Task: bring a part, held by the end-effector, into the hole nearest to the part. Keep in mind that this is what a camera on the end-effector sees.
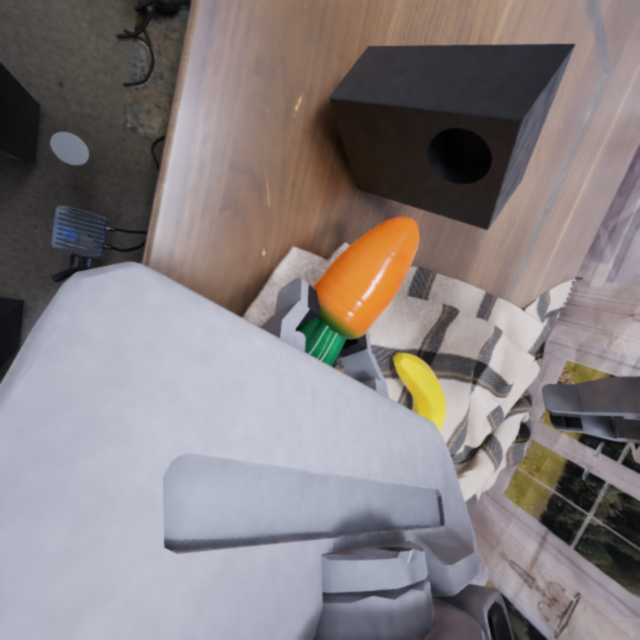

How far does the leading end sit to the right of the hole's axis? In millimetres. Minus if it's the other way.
-0.4
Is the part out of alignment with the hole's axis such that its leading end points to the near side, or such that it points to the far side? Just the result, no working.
near side
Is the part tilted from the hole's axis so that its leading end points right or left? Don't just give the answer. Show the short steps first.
Leading end at (412, 220)
50 mm back along its center line: (352, 293)
If it were straight, that would be at (359, 295)
The difference has a component of 7.2 px left
At about 1.86 px/mm, that's 7.2 / 1.86 = 3.9 mm
Its back end leans asin(3.9 / 50) = 4° that way, so its leading end points right
So: right
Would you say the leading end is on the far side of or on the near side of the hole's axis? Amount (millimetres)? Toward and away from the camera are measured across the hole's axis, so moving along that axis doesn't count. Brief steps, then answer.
Leading end at (412, 220), hole at (457, 158)
Gap along the axis ≈ 29.7 mm
Pushed straight in, it lands at (443, 177)
Its miss has a component of 23.5 px to the far side
Scale that way ≈ 1.58 px/mm
Offset = 23.5 / 1.58 = 14.9 mm
So: far side, 14.9 mm
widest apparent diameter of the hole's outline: 65 px
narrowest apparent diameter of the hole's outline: 54 px
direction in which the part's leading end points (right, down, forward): [0.63, -0.77, -0.12]
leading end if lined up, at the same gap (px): (423, 206)
